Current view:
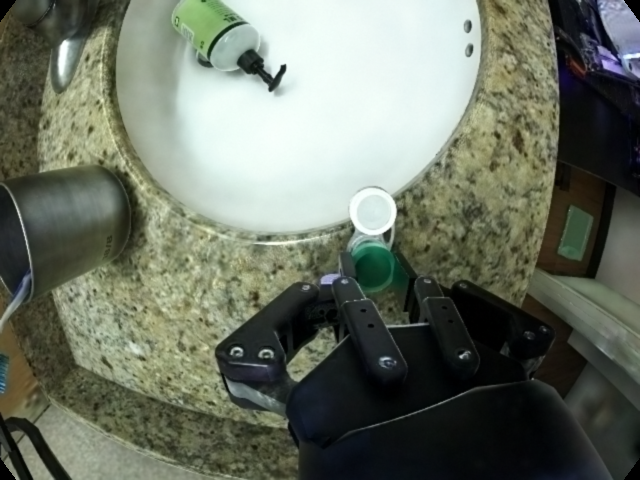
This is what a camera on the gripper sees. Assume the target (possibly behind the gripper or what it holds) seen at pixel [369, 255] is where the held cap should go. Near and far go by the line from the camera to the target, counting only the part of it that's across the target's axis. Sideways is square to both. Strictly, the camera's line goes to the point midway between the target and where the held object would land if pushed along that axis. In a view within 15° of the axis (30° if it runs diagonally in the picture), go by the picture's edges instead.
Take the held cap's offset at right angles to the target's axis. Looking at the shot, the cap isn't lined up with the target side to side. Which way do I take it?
Right
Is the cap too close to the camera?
No.
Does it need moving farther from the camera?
No.
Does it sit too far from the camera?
Yes.
